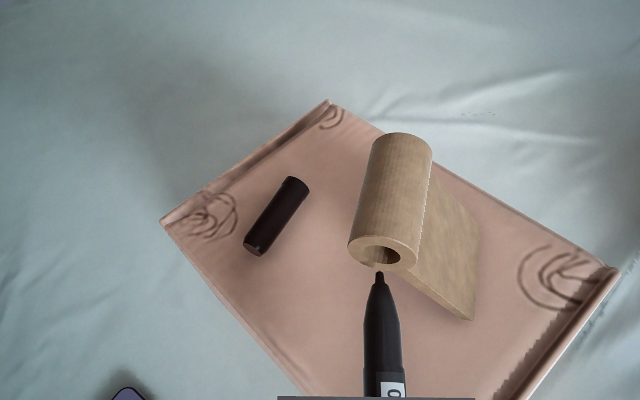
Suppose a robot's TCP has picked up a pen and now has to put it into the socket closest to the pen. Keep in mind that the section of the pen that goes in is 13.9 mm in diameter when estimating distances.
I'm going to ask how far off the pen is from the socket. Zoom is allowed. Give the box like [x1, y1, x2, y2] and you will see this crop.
[240, 180, 460, 400]
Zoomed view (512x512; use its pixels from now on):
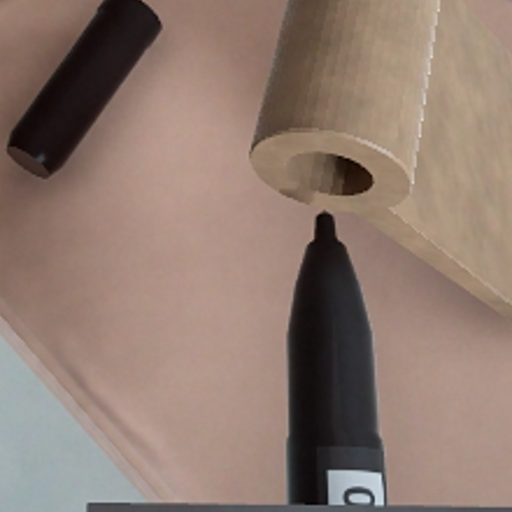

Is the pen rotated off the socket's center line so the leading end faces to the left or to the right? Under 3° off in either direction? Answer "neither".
Left

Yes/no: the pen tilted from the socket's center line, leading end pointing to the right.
No

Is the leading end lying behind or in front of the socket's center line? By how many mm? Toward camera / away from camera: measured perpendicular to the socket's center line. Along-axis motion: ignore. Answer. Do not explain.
6.7 mm behind

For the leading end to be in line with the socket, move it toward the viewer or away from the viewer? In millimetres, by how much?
6.7 mm toward

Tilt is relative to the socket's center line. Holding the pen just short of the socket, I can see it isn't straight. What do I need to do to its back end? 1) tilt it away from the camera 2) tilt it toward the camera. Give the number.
2

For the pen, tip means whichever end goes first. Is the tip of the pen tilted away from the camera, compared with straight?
No

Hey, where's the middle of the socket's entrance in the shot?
[329, 174]

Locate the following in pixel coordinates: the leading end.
[324, 209]

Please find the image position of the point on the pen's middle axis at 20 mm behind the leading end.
[329, 325]

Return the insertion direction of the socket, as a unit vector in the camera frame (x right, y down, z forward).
[0.25, -0.81, 0.53]

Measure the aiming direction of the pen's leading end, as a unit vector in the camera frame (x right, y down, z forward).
[0.03, -0.86, 0.50]

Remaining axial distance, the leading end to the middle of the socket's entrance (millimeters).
3.3 mm

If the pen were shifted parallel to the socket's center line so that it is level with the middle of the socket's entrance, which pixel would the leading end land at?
[327, 192]
